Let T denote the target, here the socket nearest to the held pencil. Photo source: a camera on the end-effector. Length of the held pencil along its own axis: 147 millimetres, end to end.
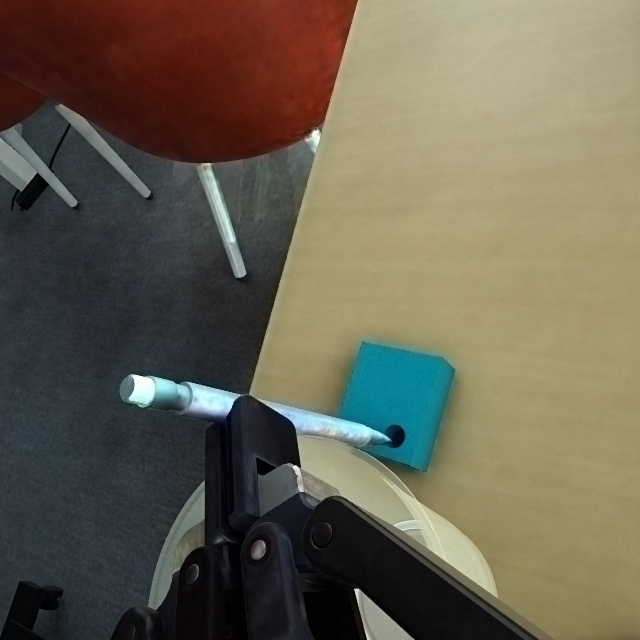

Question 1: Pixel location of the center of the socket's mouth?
(393, 436)

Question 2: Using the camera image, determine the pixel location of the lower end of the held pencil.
(391, 441)

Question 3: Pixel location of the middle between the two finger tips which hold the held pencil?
(250, 420)

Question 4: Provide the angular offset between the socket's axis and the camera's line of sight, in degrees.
24°

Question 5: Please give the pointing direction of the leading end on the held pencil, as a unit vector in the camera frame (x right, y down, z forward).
[0.52, 0.28, 0.81]

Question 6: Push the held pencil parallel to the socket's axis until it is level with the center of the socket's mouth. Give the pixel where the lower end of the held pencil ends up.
(392, 442)

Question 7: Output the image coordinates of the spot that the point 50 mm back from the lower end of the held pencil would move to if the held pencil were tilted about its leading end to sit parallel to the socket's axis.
(340, 418)

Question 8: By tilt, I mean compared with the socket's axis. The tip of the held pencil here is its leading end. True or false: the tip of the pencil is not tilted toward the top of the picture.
False

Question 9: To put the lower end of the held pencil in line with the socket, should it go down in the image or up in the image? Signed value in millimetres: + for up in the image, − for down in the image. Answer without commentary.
2.7

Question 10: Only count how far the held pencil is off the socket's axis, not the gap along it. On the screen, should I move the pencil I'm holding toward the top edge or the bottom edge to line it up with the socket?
top
